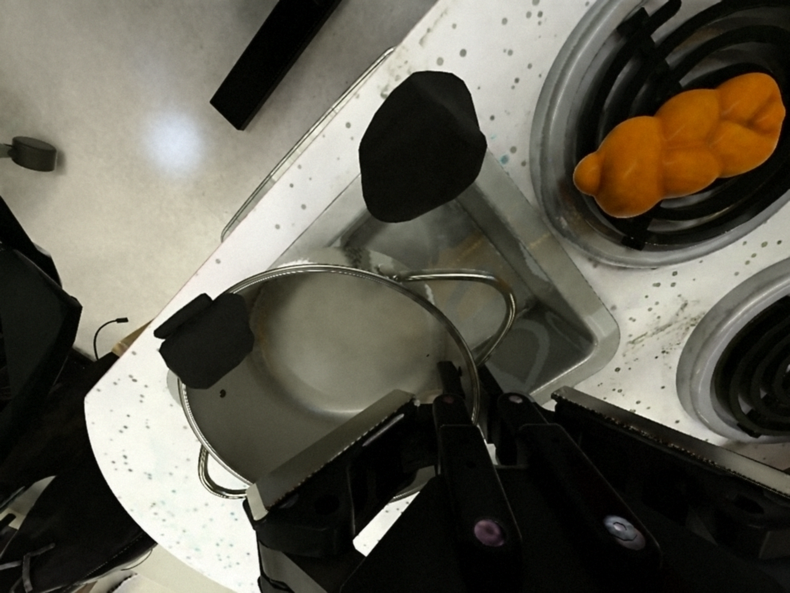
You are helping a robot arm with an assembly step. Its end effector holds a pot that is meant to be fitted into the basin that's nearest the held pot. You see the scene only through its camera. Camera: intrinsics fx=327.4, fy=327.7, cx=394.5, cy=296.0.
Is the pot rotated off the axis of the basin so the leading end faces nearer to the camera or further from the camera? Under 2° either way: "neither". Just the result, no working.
neither

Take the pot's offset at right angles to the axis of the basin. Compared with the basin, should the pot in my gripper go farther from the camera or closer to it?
It should go farther from the camera.

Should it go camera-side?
No.

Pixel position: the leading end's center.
(350, 338)

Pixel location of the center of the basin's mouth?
(382, 369)

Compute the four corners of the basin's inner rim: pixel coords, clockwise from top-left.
(179, 389), (439, 135), (605, 348), (348, 507)

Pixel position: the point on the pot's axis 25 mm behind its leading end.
(343, 361)

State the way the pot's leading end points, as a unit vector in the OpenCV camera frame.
[0.01, -0.38, 0.92]

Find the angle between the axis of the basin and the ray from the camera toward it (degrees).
36.4

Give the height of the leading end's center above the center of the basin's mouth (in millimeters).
2.9

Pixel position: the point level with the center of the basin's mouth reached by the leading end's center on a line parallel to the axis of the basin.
(350, 335)
